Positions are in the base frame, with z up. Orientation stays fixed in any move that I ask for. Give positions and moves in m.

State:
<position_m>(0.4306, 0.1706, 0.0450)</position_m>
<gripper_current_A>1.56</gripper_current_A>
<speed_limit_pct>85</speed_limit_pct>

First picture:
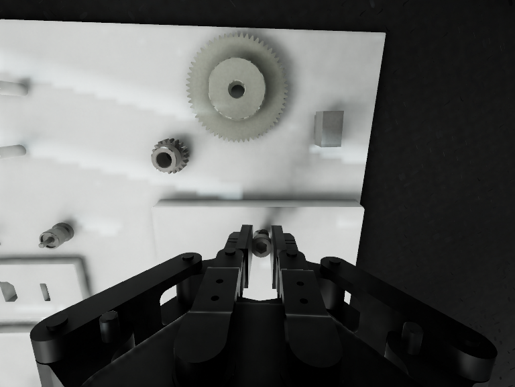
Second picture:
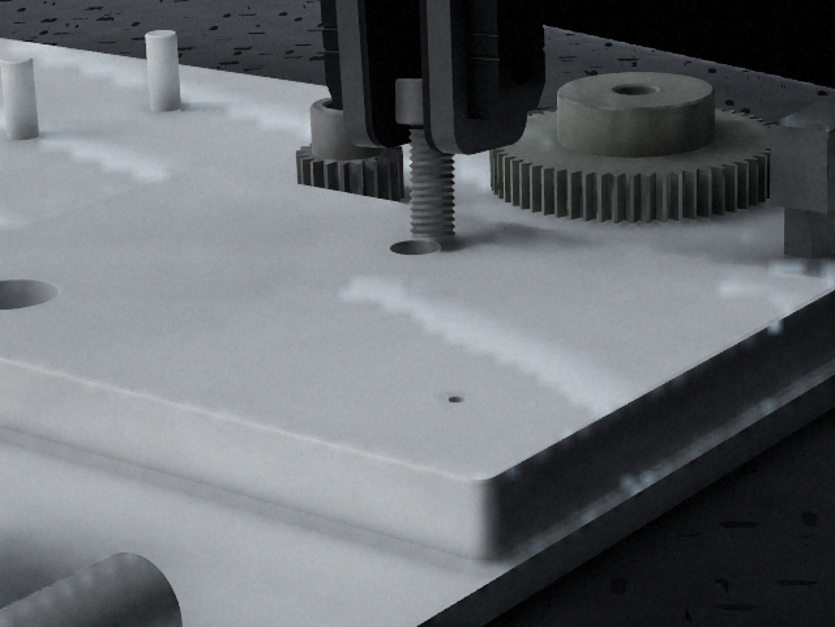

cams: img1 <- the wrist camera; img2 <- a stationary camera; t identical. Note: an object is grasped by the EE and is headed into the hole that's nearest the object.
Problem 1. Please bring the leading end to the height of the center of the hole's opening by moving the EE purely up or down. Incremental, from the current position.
(0.0000, 0.0000, -0.0019)
